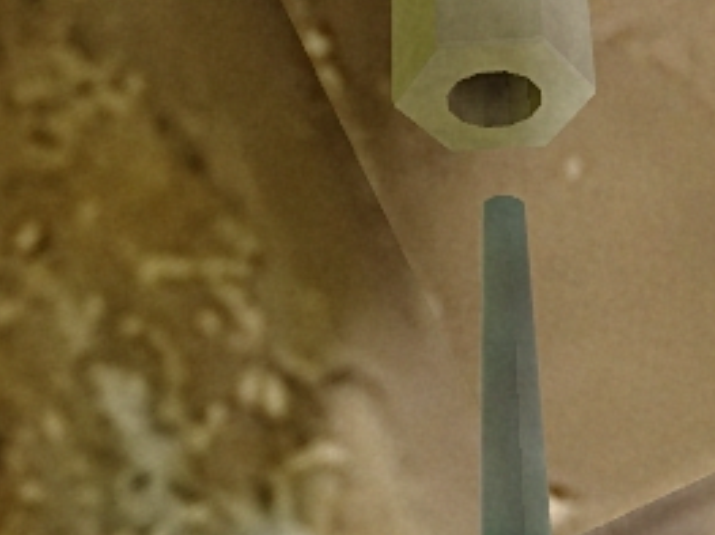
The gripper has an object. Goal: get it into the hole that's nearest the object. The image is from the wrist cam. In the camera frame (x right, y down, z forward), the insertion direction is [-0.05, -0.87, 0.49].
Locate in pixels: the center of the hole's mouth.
(494,100)

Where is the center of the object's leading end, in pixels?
(503,207)

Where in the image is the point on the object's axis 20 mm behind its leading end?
(512,438)

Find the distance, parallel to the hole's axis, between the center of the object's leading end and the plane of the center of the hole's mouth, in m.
0.0119 m

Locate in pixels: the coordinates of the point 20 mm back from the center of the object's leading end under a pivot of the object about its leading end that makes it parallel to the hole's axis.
(514,442)

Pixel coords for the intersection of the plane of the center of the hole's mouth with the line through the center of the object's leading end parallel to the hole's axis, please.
(497,86)

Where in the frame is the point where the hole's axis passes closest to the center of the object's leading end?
(500,220)

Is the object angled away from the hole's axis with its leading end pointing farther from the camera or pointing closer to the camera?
Farther

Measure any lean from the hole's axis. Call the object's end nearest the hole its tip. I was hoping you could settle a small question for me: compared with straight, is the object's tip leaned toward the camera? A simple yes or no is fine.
No

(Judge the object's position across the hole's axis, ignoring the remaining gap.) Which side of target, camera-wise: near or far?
Near.

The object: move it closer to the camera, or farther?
Farther

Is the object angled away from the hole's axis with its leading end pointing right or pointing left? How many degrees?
0°
